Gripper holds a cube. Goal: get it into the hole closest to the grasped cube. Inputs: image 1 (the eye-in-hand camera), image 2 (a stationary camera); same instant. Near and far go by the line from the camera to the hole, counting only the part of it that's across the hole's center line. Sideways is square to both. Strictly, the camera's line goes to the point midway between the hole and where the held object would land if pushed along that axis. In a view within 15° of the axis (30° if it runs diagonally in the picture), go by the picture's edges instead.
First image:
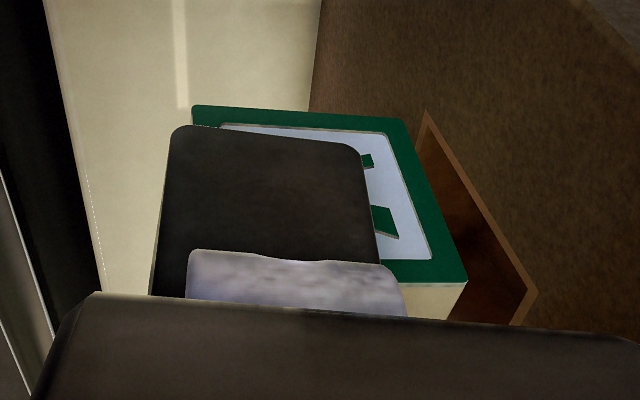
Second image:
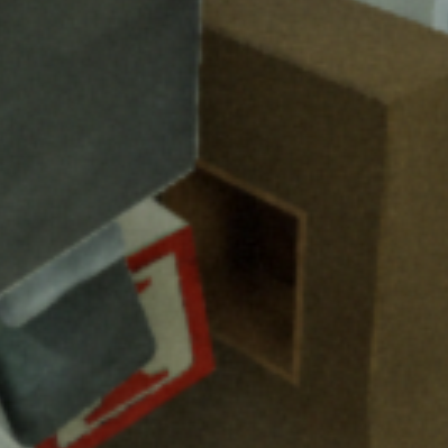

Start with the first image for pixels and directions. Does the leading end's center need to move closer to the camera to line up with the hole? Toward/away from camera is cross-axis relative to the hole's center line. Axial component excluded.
No
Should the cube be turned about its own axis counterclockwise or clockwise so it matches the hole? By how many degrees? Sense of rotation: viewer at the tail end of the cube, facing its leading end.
Clockwise, 2 deg
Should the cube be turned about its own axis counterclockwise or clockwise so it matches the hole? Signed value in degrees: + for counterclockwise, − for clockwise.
-2
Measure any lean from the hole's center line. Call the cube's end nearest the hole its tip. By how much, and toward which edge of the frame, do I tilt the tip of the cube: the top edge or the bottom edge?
11° toward the top edge
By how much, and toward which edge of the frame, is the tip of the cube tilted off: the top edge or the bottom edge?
11° toward the bottom edge
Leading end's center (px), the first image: (398, 266)
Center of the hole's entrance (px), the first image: (446, 267)
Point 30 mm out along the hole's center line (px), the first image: (256, 307)
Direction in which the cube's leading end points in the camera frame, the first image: [0.96, 0.03, 0.28]
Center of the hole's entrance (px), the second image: (229, 262)
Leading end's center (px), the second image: (153, 260)
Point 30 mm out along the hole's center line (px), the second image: (74, 348)
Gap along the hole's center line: 10.4 mm
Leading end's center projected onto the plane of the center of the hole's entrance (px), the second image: (202, 234)
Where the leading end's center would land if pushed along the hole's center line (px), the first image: (464, 253)
